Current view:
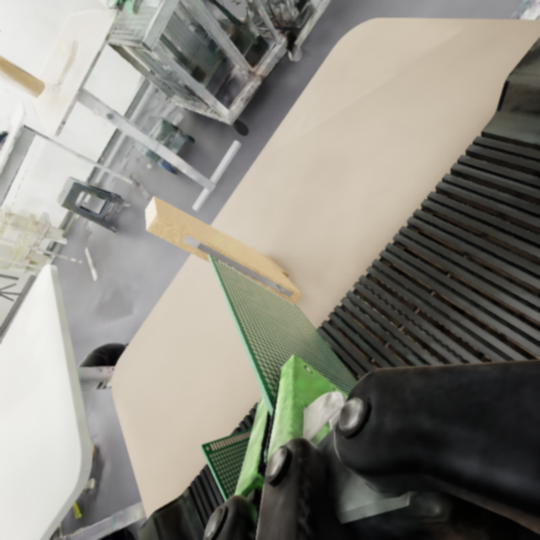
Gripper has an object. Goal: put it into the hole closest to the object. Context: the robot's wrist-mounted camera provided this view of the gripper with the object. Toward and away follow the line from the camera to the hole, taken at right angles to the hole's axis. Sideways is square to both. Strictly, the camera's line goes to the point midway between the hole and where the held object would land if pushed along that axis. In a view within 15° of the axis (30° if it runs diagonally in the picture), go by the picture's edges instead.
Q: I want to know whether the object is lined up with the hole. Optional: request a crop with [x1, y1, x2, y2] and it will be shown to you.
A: [130, 210, 350, 430]
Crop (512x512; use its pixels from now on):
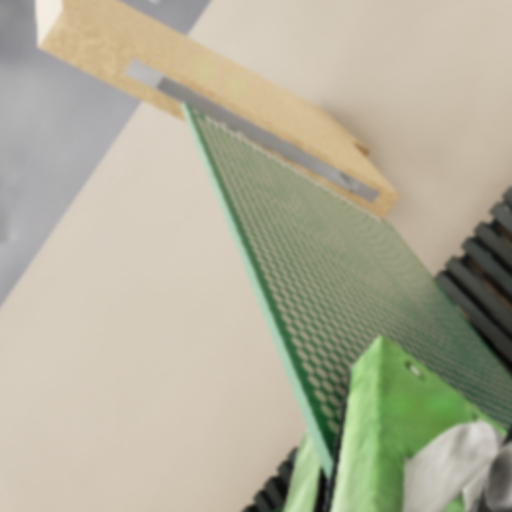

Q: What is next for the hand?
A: Swing the object's rear end 4° away from the camera, pivoting on its leading end. Move the object 2 mm left and 2 mm away from the camera. Then guide it straight in.

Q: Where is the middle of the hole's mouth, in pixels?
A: (270, 141)

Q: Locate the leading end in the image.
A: (296, 171)

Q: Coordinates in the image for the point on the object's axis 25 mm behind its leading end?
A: (325, 215)

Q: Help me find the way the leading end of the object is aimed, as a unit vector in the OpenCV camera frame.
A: [-0.34, -0.42, 0.84]

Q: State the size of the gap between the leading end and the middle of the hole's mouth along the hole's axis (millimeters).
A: 23 mm

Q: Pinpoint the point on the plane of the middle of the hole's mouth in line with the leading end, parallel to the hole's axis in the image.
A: (271, 135)

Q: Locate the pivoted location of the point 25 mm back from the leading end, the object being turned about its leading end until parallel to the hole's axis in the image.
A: (329, 218)
